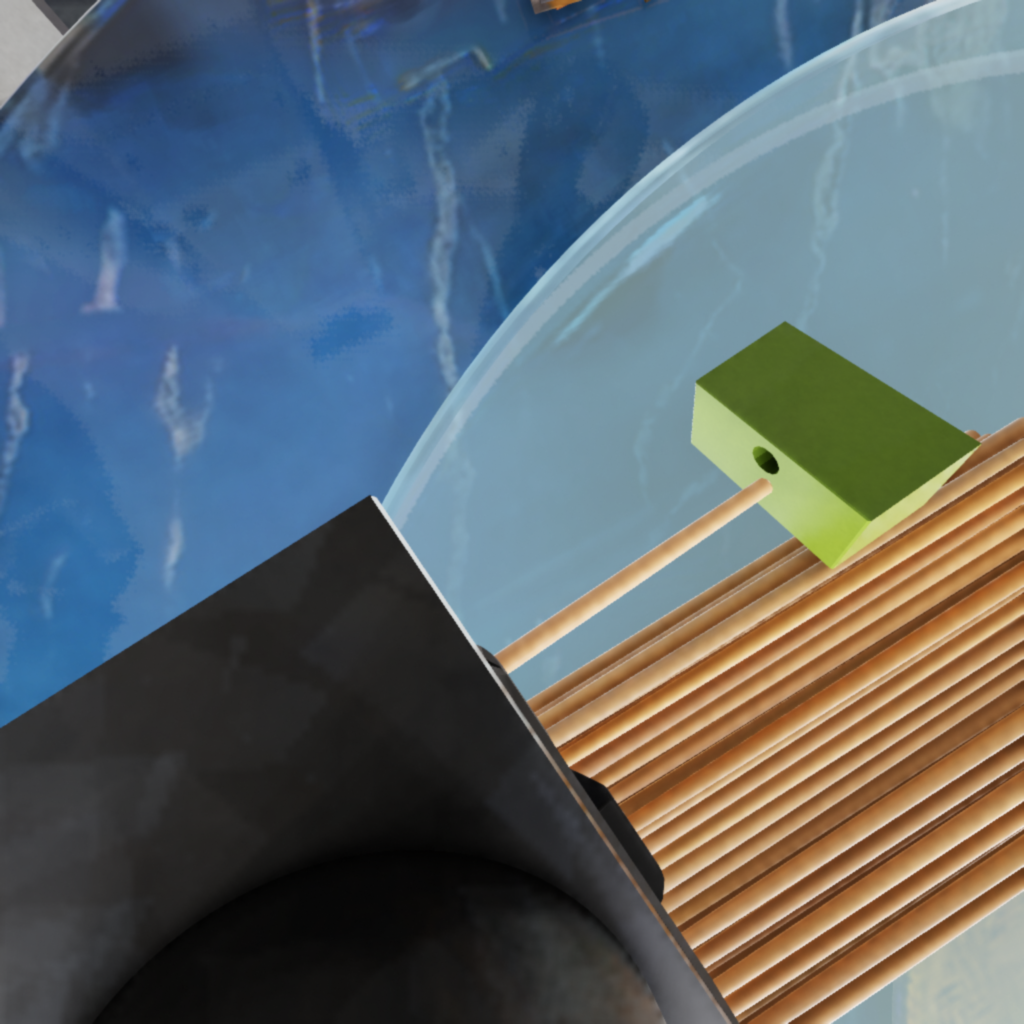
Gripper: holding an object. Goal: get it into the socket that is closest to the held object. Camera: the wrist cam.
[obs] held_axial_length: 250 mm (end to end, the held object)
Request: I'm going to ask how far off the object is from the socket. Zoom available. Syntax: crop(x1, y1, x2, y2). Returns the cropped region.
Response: crop(660, 350, 920, 610)
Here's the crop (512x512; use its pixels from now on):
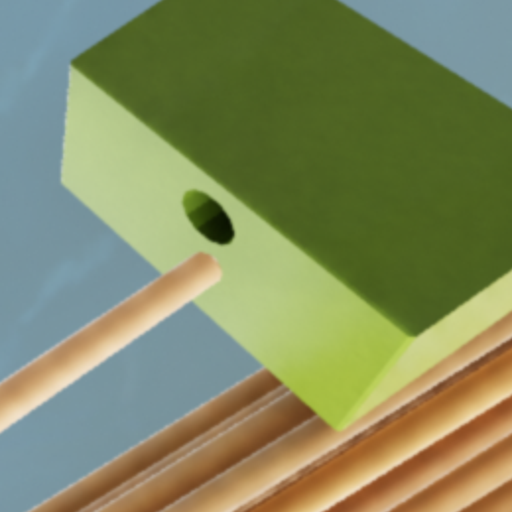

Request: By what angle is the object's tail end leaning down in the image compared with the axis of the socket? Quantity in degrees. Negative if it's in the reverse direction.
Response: 0

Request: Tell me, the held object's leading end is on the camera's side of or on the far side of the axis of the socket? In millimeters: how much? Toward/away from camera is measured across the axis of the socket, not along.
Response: camera's side, 17.8 mm

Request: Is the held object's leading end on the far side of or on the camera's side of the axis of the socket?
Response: camera's side

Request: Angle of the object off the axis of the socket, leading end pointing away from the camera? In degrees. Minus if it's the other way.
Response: 0
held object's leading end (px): (211, 263)
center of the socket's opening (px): (207, 217)
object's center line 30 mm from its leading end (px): (48, 374)
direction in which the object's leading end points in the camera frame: [0.83, -0.55, 0.05]
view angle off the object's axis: 63°
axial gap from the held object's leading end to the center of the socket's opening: 13.6 mm
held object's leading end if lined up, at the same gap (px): (143, 261)
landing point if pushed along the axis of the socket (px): (284, 213)
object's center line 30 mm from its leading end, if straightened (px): (49, 375)
